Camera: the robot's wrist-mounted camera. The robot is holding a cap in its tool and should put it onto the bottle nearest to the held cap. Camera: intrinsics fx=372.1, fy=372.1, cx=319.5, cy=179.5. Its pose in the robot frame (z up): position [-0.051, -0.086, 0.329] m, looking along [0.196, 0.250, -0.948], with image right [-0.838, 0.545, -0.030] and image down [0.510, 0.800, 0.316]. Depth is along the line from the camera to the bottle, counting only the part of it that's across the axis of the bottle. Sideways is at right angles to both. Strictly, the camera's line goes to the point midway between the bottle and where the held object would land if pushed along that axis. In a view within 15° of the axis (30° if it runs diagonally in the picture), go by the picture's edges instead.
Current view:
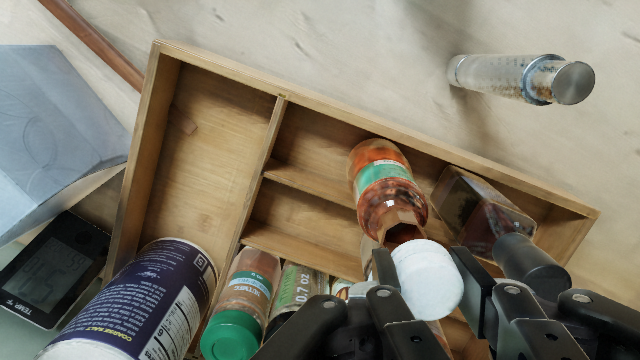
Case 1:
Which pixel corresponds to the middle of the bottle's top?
(403, 240)

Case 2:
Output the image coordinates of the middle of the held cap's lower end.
(418, 268)

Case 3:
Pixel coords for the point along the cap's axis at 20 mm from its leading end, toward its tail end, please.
(429, 294)

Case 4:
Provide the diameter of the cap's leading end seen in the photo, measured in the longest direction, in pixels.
67 px

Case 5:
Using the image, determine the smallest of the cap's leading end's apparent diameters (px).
57 px

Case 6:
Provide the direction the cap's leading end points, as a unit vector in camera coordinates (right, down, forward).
[0.03, -0.30, 0.95]

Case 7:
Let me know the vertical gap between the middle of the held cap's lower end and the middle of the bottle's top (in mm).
27.2 mm

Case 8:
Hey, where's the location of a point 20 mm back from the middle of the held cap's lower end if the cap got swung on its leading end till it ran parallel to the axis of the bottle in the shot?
(429, 295)

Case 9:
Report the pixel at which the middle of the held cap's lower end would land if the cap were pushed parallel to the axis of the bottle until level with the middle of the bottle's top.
(407, 239)

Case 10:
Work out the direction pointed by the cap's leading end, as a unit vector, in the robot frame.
[0.01, 0.01, -1.00]

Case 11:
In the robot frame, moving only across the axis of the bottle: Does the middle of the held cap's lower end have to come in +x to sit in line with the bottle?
Yes

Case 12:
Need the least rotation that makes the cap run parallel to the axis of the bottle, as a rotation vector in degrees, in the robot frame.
[-1, 0, 0]

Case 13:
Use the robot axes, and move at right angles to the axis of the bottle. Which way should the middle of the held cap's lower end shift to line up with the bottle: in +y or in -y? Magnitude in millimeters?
-y, 0.5 mm

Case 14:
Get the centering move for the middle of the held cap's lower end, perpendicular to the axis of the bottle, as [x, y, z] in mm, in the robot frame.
[1.9, -0.5, 0.0]
